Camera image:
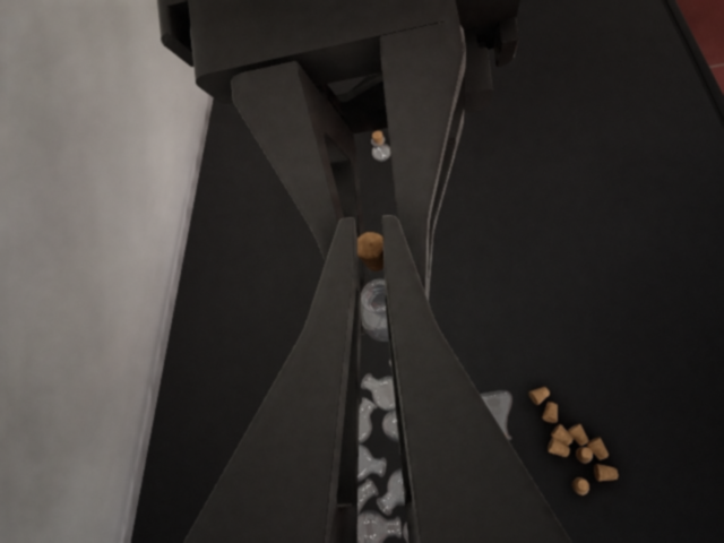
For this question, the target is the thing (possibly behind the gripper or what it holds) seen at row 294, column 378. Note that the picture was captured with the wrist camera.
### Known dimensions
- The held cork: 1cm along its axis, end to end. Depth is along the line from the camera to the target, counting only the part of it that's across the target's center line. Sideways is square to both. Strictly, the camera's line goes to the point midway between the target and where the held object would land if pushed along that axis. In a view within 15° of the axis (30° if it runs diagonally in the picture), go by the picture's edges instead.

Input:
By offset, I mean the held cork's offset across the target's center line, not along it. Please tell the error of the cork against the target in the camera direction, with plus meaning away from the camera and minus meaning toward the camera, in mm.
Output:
+2 mm

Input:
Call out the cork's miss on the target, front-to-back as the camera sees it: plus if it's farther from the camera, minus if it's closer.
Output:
+2 mm

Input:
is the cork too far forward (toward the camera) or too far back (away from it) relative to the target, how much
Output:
too far back, 2 mm

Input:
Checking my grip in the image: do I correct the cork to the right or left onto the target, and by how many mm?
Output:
Left, 3 mm
